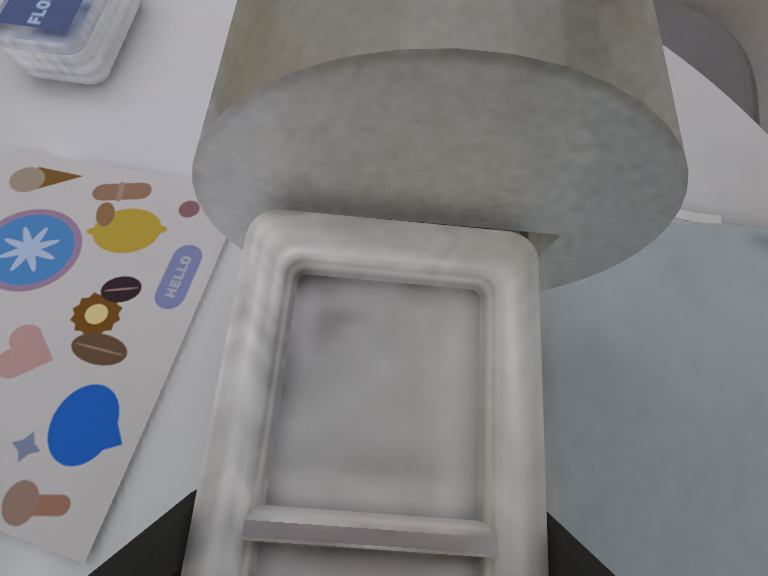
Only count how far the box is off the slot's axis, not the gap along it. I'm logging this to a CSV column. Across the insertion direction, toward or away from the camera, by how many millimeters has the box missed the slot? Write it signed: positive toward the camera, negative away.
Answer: 11.8
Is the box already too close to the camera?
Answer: Yes
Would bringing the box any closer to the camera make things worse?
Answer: Yes
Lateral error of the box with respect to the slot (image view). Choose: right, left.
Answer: Left
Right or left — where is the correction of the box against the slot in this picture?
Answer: Right
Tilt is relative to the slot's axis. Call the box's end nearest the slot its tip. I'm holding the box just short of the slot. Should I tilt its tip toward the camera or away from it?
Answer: Away from the camera.
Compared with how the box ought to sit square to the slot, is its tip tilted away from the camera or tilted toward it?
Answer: Toward it
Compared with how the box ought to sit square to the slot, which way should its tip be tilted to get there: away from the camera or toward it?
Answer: Away from the camera
